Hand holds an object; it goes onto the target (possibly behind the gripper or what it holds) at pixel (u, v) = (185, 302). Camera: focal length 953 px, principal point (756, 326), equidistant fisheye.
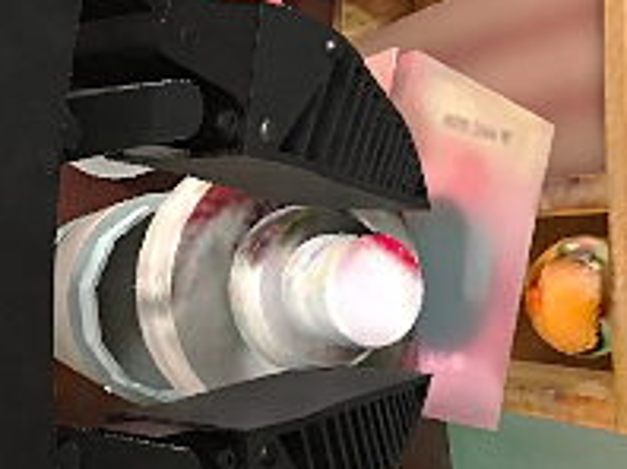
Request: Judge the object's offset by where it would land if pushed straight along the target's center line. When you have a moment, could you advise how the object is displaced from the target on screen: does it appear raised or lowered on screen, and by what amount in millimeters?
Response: Raised, 4.6 mm
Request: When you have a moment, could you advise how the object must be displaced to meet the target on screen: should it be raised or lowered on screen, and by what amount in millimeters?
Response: Lowered, 4.6 mm
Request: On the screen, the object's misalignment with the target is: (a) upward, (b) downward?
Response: (a) upward
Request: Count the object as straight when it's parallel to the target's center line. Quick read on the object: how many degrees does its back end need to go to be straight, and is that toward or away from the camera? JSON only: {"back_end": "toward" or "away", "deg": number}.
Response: {"back_end": "toward", "deg": 2}
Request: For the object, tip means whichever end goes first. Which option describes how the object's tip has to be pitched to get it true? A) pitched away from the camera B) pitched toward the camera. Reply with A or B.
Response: A
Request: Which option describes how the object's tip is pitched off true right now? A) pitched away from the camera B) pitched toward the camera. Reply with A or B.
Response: B
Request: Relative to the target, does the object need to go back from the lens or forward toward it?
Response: Forward toward the lens, 4.9 mm.
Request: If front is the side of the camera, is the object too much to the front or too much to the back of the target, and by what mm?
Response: Too much to the back, 4.9 mm.
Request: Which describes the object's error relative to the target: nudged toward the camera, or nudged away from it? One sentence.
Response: It's nudged away from the camera.
